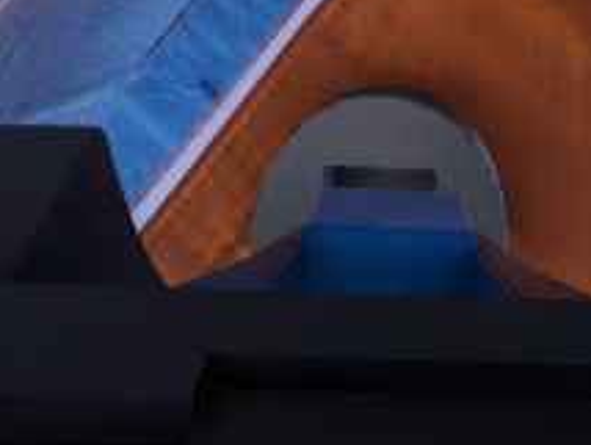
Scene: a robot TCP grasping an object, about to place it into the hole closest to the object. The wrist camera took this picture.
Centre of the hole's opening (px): (377, 233)
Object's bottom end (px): (388, 271)
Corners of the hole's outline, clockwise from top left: (322, 165), (436, 169), (436, 304), (317, 298)
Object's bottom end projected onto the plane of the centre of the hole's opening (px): (402, 214)

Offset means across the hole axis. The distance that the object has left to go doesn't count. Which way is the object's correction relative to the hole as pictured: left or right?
Left

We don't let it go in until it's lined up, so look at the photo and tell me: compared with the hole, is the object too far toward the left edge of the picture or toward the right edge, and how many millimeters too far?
Toward the right edge, 6.4 mm

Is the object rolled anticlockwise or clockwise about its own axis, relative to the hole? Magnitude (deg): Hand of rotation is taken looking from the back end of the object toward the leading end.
2 degrees clockwise

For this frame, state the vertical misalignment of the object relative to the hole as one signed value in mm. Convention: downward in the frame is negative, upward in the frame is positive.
+4.4 mm
